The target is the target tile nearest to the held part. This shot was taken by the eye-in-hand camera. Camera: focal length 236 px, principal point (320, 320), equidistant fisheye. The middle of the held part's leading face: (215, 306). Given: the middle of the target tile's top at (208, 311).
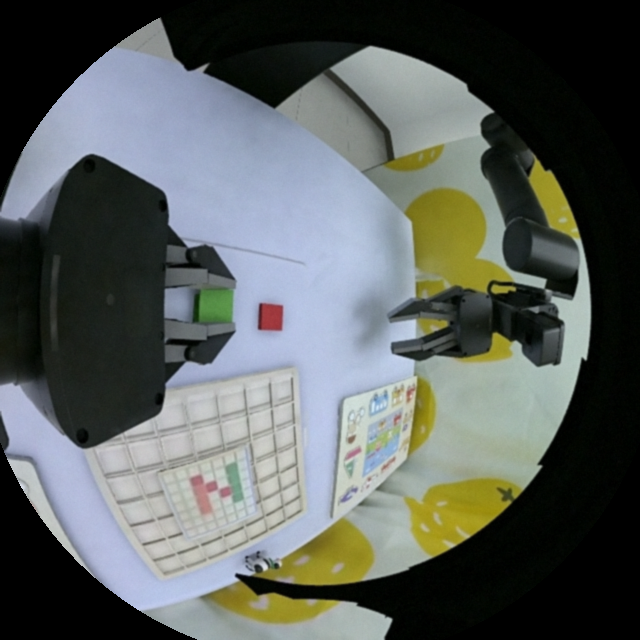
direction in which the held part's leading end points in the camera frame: [-0.54, -0.03, 0.84]
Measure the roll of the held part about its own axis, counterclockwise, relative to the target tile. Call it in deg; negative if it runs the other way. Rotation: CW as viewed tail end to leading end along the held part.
3
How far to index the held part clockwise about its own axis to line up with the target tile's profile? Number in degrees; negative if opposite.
3
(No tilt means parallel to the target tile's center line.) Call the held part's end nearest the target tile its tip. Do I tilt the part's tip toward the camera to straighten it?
Yes.
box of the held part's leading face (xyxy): [198, 288, 233, 323]
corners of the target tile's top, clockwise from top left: (195, 293), (223, 297), (221, 328), (192, 326)
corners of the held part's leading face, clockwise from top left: (200, 288), (233, 290), (231, 323), (198, 323)
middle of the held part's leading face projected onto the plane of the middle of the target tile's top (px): (207, 307)
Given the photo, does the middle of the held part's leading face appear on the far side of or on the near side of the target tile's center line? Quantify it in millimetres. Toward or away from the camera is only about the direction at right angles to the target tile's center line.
near side, 0.7 mm
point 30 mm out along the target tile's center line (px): (222, 309)
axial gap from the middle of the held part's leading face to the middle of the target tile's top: 19.2 mm
